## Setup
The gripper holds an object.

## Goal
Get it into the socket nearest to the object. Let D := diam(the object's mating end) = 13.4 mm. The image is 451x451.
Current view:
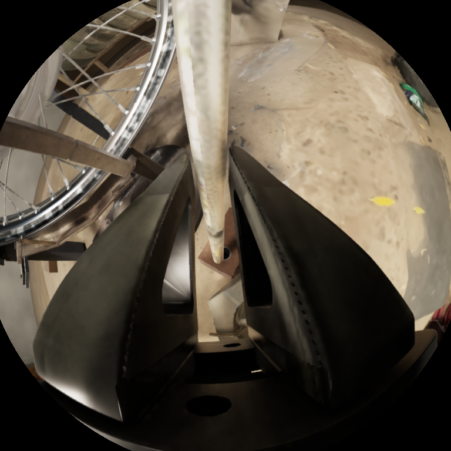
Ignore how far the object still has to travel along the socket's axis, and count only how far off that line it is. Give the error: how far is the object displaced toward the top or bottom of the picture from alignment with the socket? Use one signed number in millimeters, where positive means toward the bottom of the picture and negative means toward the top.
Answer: +7.5 mm

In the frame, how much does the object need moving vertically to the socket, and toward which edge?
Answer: 7.5 mm, toward the top edge

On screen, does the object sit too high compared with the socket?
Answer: No

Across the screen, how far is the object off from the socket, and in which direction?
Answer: 7.2 mm to the left
